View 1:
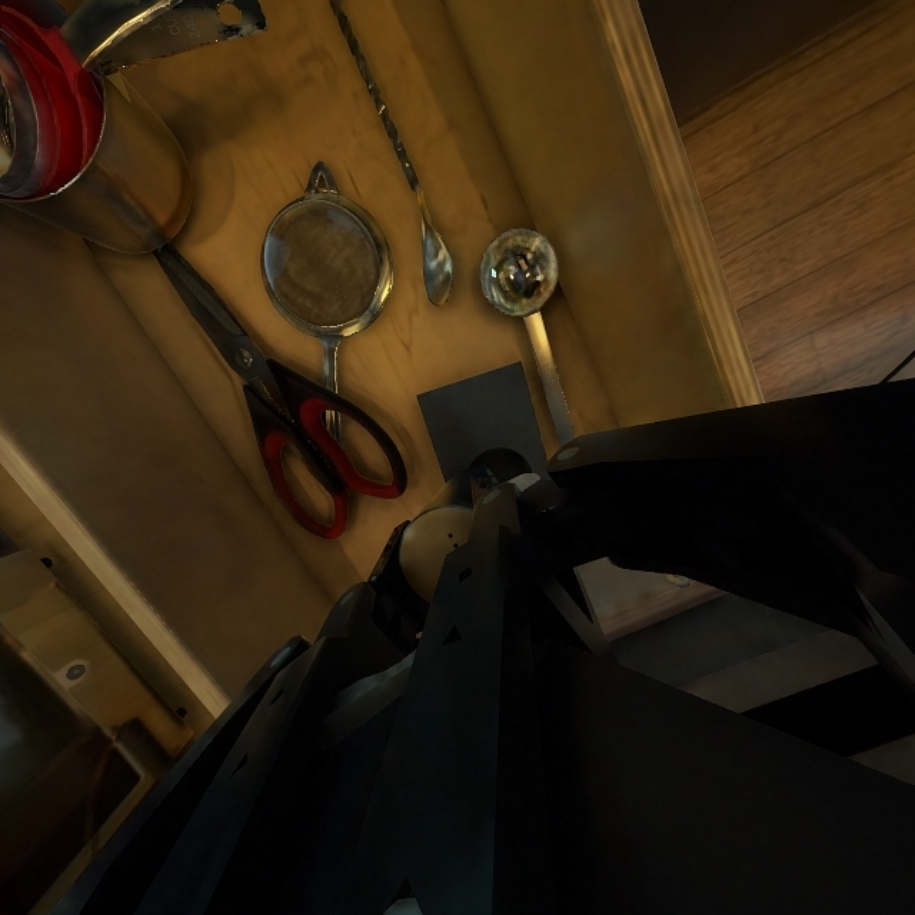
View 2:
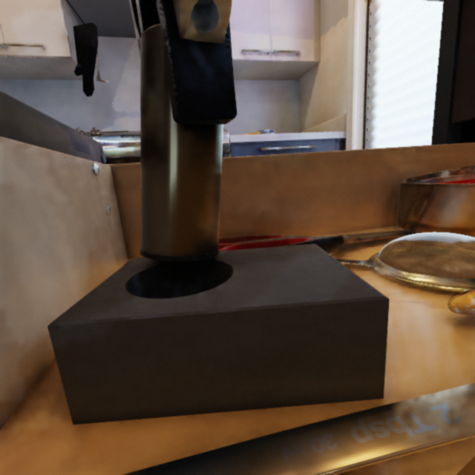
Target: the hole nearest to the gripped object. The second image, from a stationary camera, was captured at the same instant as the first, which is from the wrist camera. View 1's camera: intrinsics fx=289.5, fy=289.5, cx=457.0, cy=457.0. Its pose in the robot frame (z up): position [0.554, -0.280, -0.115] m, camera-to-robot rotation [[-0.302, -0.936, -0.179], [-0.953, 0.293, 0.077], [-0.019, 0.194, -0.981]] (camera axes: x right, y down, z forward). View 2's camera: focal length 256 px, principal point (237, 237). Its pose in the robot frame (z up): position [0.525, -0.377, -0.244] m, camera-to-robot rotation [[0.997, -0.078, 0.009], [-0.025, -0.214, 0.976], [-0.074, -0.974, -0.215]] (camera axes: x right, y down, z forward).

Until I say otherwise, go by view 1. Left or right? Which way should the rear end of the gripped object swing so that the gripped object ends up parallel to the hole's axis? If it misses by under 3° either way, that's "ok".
right
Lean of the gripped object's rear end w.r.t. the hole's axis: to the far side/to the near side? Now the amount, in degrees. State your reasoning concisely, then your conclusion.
Leading end at (472, 496)
50 mm back along its center line: (464, 525)
If it were straight, that would be at (476, 537)
The difference has a component of 14.4 px to the near side
At about 2.35 px/mm, that's 14.4 / 2.35 = 6.1 mm
Its rear end leans asin(6.1 / 50) = 7° that way, so its leading end points to the far side
Answer: 7° to the near side
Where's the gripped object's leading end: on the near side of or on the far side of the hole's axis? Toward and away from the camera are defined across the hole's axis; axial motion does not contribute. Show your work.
View 1: leading end at (472, 496), hole at (499, 481)
View 2: leading end at (180, 252), hole at (181, 275)
Let g be the gap along the axis, d the offset away from view 1's camera, and s the offset to the right in view 1
s ≈ -17.0 mm
In view 1 it looks 2.1 mm out along the axis: 0.3 g + 0.94 d + 0.16 s = 2.1
In view 2 it looks 9.7 mm out along the axis: 0.94 g + 0.09 d - 0.32 s = 9.7
Solving: g = 4.2 mm, d = 3.8 mm
Answer: far side
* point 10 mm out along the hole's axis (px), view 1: (501, 486)
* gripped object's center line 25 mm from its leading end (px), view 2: (181, 193)
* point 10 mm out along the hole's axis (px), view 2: (178, 249)
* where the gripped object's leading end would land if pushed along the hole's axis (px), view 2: (181, 261)
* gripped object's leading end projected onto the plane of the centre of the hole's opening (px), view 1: (472, 494)
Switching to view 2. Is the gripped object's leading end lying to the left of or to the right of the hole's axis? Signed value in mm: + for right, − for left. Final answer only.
0.8
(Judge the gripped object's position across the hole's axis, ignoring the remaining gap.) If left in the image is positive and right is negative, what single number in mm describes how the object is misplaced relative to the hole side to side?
-0.8 mm
